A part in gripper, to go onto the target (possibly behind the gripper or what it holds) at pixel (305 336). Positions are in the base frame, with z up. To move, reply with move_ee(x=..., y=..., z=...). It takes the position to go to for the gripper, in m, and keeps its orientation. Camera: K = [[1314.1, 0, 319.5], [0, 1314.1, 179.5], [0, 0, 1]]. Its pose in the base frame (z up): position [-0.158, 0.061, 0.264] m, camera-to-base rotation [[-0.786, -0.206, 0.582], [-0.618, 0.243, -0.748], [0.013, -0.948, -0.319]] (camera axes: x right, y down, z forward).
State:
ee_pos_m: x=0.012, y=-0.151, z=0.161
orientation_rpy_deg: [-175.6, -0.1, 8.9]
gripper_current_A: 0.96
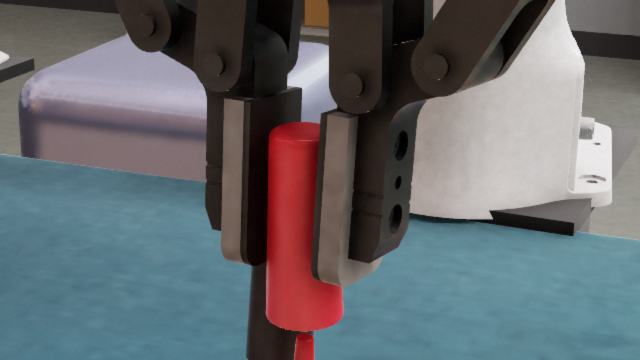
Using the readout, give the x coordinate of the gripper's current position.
0.012 m
